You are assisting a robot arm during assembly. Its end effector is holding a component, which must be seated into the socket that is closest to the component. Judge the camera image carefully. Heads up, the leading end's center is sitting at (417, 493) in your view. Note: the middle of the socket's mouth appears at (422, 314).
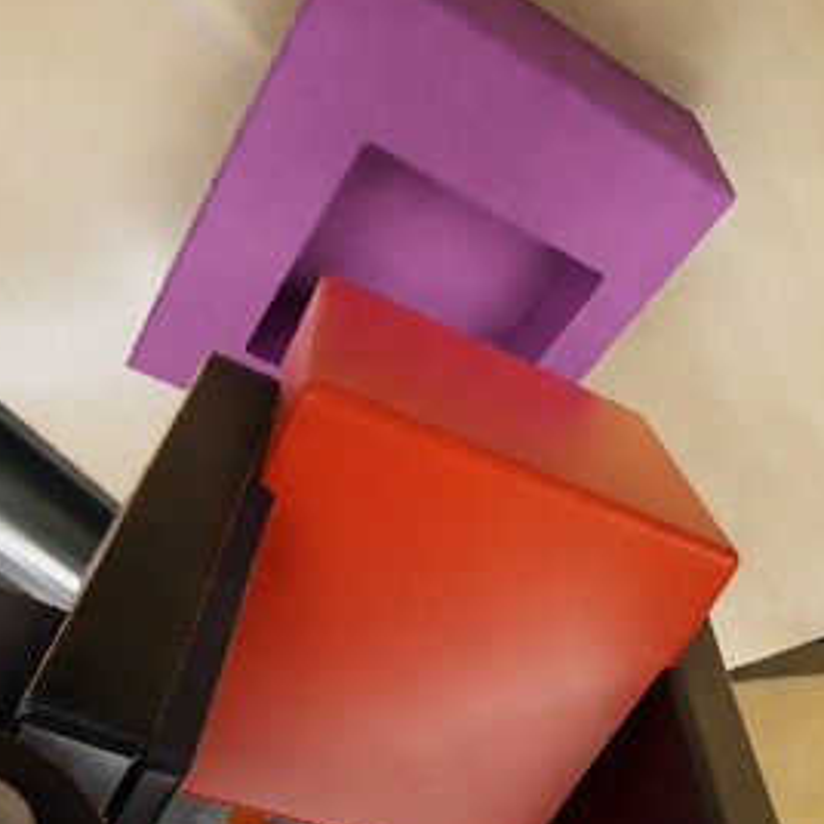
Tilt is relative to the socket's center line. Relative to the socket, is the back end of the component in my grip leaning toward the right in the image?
Yes
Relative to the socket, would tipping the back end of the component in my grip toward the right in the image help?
No
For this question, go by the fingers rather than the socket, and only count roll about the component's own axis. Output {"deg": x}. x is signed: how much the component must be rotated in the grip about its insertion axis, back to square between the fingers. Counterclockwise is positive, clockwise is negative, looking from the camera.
{"deg": -5}
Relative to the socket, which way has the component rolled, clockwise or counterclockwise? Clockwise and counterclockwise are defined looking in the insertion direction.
counterclockwise
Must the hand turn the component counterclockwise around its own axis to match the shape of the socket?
no
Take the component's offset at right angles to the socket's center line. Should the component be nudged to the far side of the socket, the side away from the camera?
Yes
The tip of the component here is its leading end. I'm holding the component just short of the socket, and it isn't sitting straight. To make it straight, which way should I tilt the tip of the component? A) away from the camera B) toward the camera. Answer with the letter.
B
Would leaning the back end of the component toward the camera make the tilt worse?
Yes
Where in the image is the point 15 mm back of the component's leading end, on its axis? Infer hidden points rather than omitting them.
(426, 579)
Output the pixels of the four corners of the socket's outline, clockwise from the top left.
(365, 137), (606, 276), (466, 451), (242, 350)
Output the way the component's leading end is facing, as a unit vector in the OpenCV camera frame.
[-0.17, -0.40, 0.90]
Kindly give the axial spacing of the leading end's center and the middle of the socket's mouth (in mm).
36.4
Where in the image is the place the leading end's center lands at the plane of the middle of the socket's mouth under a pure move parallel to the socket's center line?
(425, 291)
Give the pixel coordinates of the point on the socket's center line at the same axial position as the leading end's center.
(413, 518)
